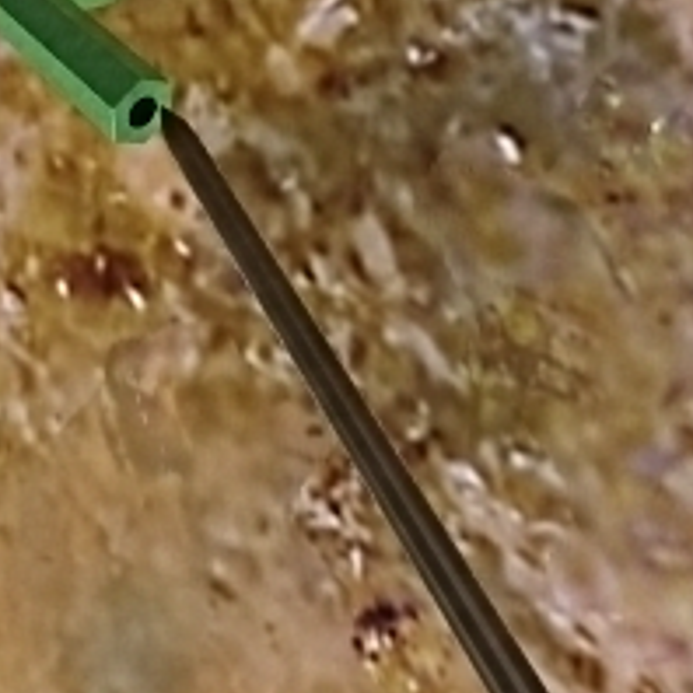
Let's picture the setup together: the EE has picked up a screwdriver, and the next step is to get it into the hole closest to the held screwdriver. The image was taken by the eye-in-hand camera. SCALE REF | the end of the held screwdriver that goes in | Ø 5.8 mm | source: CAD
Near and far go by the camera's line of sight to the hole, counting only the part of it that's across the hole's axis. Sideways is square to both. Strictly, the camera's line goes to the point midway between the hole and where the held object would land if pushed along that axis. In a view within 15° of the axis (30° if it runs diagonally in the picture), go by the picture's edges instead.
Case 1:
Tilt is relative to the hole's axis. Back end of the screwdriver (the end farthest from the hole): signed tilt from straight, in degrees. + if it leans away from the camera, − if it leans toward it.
-11°

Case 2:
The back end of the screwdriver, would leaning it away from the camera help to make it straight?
Yes

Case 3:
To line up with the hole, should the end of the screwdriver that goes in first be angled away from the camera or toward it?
toward

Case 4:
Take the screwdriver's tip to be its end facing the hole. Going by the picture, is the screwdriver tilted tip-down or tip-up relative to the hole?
tip-up

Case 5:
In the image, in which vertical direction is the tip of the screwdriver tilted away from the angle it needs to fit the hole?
Up

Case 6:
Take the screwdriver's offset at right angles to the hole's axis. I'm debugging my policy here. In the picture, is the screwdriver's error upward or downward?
Upward

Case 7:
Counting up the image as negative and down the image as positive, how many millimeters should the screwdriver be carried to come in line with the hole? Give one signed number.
+2.8 mm
